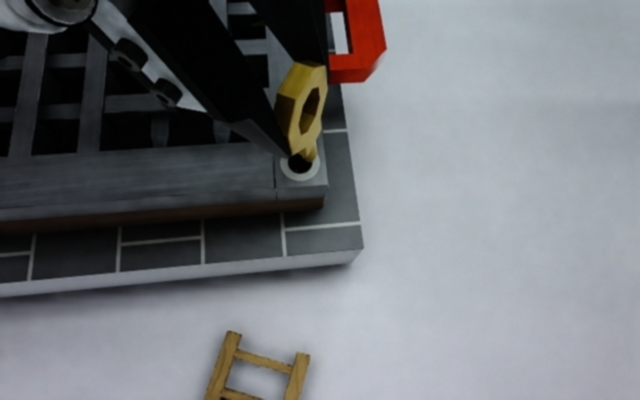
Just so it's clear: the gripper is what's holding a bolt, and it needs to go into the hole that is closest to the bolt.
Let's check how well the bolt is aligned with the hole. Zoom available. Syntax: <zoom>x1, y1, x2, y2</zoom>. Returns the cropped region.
<zoom>240, 80, 340, 180</zoom>
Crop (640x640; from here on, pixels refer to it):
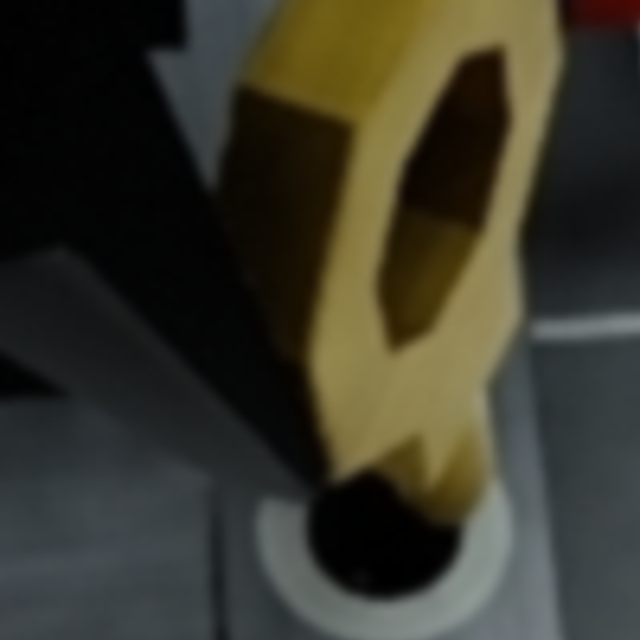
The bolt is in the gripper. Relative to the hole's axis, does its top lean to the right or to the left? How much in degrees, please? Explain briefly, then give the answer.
Lower end at (448,499)
30 mm back along its center line: (393,210)
If it were straight, that would be at (469,235)
The difference has a component of 77.4 px to the left
At about 21.03 px/mm, that's 77.4 / 21.03 = 3.7 mm
Its top leans asin(3.7 / 30) = 7° that way, so its lower end points to the right
Answer: Left, 7 degrees
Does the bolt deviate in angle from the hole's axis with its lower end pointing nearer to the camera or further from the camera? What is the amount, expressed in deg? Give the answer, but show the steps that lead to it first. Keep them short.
If it were straight, the bolt would be seen about 25° from end-on
It's seen about 28° from end-on
Its top leans 28 - 25 = 3° further from the camera, so its lower end points nearer to the camera
Answer: Nearer, 3 degrees
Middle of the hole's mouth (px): (384,527)
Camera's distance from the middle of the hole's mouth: 14.9 cm
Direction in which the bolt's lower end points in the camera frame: [0.06, 0.36, 0.93]
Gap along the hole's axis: 1.6 mm
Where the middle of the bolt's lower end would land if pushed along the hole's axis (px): (448,510)
